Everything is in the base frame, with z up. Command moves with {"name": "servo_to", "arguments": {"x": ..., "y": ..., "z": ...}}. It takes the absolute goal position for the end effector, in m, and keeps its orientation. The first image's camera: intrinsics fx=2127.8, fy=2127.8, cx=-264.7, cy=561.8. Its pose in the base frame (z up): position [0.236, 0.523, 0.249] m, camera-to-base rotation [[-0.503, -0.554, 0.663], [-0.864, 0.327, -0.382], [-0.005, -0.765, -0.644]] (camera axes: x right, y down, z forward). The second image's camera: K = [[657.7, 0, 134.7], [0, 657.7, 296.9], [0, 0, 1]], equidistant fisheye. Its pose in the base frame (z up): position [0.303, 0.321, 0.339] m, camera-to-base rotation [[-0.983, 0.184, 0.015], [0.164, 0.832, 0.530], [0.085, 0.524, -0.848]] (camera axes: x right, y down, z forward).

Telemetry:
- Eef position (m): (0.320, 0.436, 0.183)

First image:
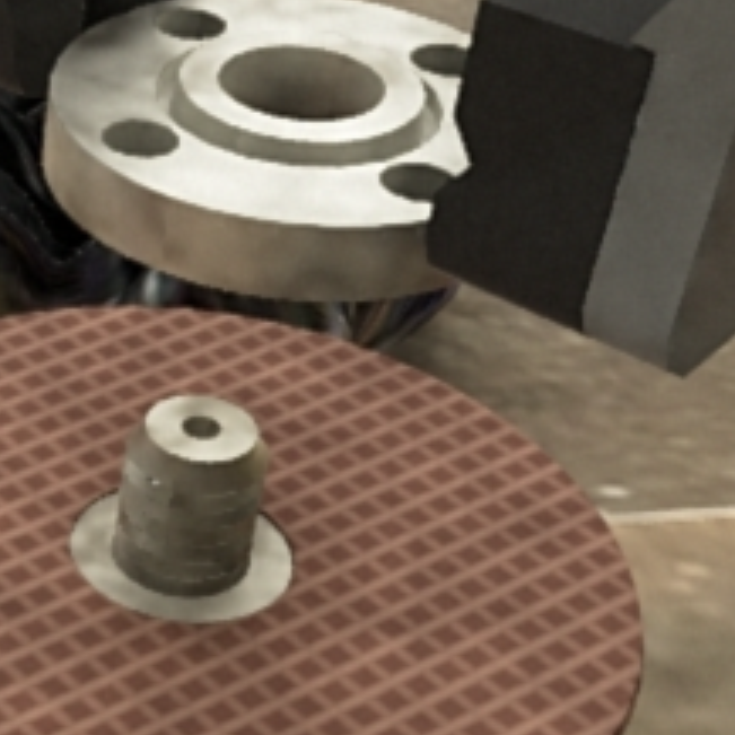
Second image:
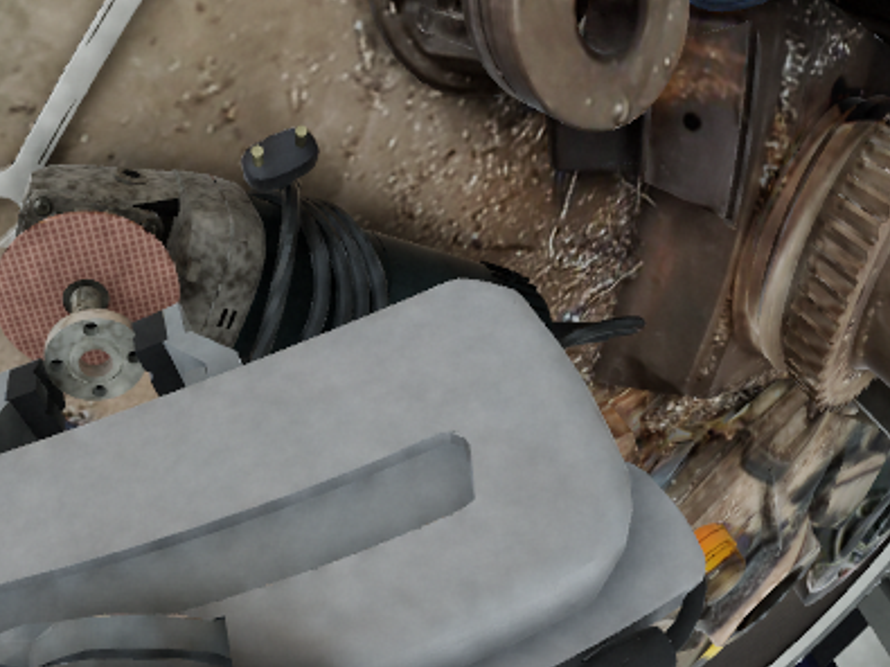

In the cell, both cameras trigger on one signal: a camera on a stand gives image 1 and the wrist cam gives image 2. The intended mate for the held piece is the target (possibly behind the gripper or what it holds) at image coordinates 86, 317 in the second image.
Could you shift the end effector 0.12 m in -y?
{"name": "servo_to", "arguments": {"x": 0.320, "y": 0.316, "z": 0.183}}
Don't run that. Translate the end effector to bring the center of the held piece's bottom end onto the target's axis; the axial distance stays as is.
{"name": "servo_to", "arguments": {"x": 0.322, "y": 0.437, "z": 0.183}}
